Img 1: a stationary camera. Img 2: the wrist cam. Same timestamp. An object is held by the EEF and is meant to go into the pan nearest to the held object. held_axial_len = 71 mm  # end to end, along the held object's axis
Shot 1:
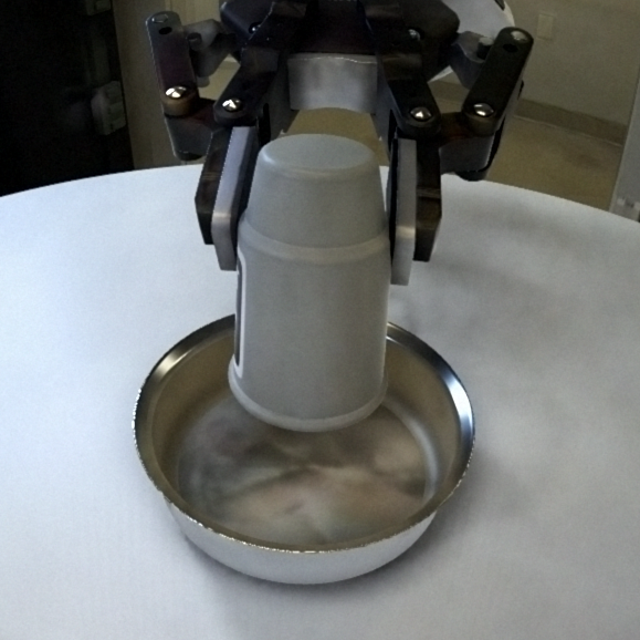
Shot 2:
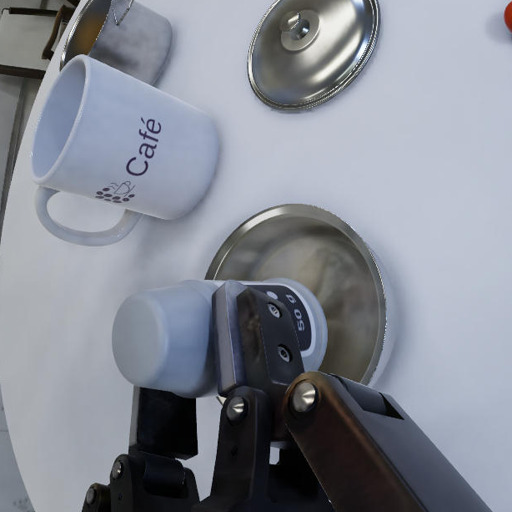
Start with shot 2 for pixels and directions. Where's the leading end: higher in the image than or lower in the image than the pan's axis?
Lower

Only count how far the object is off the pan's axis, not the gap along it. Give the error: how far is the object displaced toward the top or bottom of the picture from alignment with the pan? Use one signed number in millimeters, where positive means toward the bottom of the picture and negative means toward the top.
+6 mm

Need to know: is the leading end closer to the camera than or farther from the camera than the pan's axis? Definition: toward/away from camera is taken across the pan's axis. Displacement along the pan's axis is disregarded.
Closer

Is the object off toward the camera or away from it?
toward

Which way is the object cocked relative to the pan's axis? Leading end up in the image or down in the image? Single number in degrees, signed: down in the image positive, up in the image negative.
-2.2
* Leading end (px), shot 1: [307, 379]
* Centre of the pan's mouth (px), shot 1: [305, 405]
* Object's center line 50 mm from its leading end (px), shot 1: [316, 225]
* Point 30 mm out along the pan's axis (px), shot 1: [308, 321]
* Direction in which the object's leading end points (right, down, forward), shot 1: [0.03, 0.74, 0.67]
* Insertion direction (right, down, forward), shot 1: [0.06, 0.72, 0.69]
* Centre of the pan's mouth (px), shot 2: [275, 319]
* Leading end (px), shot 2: [280, 335]
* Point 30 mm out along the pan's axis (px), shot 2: [226, 316]
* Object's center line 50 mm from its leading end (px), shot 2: [185, 339]
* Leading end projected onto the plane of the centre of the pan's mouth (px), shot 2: [284, 335]
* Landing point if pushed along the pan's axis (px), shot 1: [307, 386]
